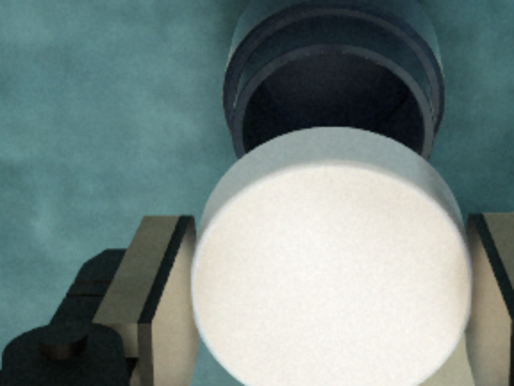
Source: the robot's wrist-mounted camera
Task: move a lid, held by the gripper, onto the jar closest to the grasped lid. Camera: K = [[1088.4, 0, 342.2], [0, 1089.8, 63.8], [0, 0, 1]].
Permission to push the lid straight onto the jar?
Not yet. Swing the lid's back end 8° away from the camera, pivoting on its leading end. Then push it straight on.
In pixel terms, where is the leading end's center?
(331, 249)
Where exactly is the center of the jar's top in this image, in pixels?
(332, 133)
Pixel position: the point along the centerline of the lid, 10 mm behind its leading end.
(331, 284)
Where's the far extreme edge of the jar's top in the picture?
(330, 218)
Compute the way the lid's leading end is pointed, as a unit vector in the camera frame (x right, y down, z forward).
[-0.01, -0.33, 0.94]
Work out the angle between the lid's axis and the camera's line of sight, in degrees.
29
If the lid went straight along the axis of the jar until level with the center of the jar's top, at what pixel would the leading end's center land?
(334, 135)
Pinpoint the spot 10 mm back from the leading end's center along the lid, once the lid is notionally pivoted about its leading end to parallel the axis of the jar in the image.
(330, 292)
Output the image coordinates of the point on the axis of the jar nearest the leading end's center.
(329, 248)
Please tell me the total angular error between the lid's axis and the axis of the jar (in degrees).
8
